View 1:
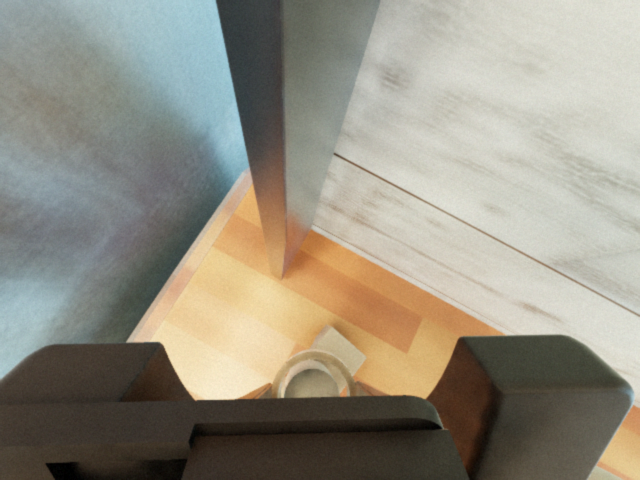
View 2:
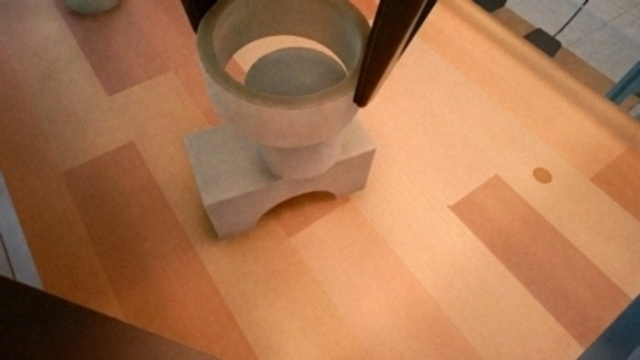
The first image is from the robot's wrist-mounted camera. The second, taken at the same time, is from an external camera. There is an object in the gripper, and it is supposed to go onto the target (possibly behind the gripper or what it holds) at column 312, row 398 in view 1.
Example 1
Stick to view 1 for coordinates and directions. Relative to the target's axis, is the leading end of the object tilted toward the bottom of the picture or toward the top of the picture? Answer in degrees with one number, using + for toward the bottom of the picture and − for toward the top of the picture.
3
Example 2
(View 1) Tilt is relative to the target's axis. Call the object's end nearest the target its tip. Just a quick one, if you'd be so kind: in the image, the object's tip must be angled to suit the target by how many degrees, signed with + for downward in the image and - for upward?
-3°
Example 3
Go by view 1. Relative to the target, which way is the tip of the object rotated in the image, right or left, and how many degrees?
Right, 4 degrees
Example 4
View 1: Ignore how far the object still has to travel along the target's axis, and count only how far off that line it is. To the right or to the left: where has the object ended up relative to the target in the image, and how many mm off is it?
To the right, 0.6 mm
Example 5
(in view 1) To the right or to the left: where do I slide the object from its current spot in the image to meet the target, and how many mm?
To the left, 0.6 mm
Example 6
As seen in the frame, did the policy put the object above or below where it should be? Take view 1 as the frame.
Above
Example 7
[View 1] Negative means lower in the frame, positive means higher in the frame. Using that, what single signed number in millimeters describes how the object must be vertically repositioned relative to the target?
-4.4 mm
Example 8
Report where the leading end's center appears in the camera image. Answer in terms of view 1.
[313, 391]
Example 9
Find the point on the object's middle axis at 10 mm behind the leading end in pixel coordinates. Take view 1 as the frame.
[313, 395]
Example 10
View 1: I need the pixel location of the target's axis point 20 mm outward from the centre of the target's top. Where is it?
[315, 411]
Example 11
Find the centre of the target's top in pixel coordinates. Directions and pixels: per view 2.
[297, 81]
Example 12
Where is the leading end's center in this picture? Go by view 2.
[287, 82]
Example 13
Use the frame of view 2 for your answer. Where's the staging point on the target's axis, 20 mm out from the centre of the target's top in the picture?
[296, 17]
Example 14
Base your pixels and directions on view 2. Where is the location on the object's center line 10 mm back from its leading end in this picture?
[287, 53]
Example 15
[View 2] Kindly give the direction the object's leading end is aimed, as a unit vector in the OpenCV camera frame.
[-0.09, 0.44, 0.89]
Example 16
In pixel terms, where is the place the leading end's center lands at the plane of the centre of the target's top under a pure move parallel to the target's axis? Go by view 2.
[287, 91]
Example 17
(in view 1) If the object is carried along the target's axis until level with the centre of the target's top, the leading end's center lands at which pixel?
[313, 389]
